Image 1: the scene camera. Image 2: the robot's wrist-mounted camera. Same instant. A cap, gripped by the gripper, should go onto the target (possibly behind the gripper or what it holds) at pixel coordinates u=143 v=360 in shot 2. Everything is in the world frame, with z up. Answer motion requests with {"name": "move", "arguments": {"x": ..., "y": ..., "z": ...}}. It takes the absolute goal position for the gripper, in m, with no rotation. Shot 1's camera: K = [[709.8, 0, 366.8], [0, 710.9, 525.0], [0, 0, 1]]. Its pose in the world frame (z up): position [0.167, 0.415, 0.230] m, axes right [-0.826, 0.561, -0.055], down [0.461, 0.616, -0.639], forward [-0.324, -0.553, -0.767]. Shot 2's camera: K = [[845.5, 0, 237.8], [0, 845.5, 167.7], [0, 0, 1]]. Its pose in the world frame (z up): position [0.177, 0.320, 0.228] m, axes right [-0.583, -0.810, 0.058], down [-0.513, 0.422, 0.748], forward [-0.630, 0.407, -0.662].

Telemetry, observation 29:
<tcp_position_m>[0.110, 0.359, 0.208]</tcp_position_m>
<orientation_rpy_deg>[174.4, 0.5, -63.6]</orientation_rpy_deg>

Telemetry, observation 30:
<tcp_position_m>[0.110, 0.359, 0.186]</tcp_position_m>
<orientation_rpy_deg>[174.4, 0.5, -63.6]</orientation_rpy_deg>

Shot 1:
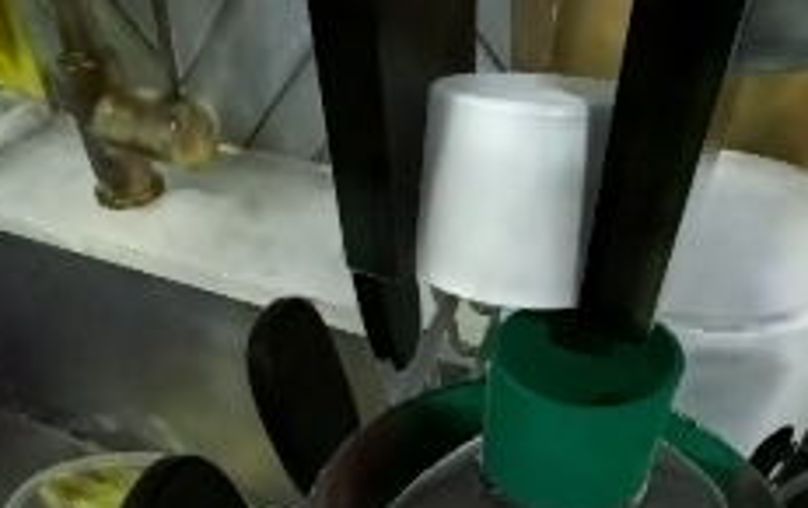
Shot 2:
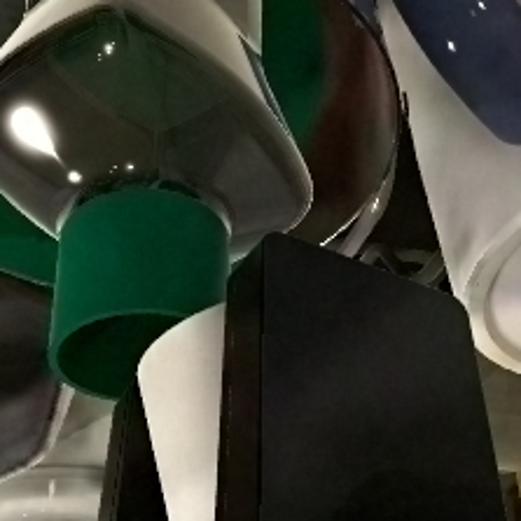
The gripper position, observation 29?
[0.110, 0.359, 0.208]
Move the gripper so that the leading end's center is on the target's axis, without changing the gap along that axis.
{"name": "move", "arguments": {"x": 0.112, "y": 0.372, "z": 0.186}}
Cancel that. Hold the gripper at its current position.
{"name": "move", "arguments": {"x": 0.110, "y": 0.359, "z": 0.186}}
